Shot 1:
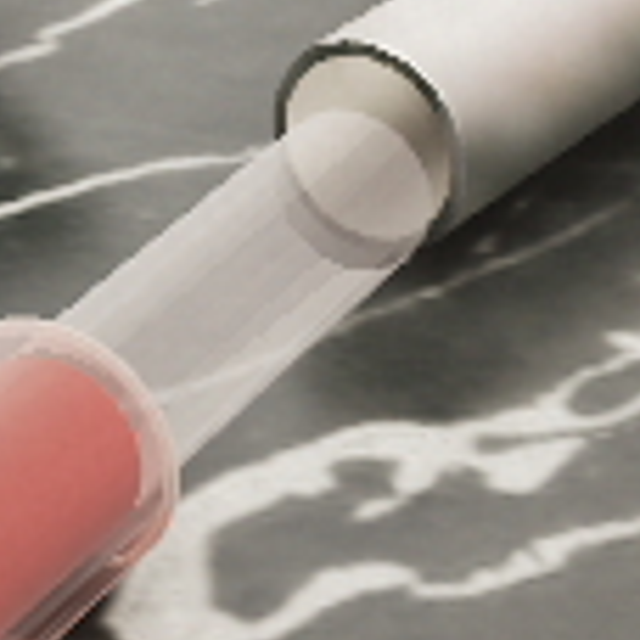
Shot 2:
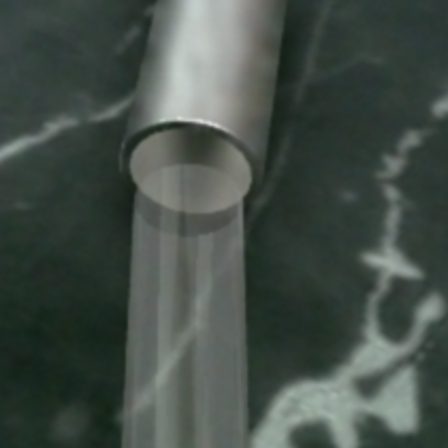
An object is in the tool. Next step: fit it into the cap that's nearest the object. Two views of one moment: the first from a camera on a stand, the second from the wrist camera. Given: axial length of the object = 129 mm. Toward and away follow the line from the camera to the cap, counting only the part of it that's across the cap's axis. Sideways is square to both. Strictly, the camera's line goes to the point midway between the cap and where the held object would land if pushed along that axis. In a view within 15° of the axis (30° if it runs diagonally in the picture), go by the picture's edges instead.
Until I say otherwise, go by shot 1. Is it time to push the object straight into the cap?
No. Swing the object's back end 4 deg toward the top of the picture and 6 deg away from the viewer, pivoting on its leading end. Move the object 1.7 mm toward the top of the picture and 1.2 mm toward the viewer. Then push it straight in.
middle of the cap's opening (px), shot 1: (366, 148)
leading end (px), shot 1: (352, 190)
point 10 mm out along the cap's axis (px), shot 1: (275, 207)
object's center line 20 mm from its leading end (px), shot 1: (200, 322)
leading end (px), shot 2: (188, 201)
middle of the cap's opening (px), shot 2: (190, 172)
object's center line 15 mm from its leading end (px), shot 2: (186, 326)
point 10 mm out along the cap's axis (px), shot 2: (175, 251)
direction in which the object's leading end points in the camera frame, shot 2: [0.00, -0.75, 0.66]
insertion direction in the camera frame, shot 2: [0.13, -0.75, 0.65]
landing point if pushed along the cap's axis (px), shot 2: (191, 187)
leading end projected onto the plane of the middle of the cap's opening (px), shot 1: (369, 179)
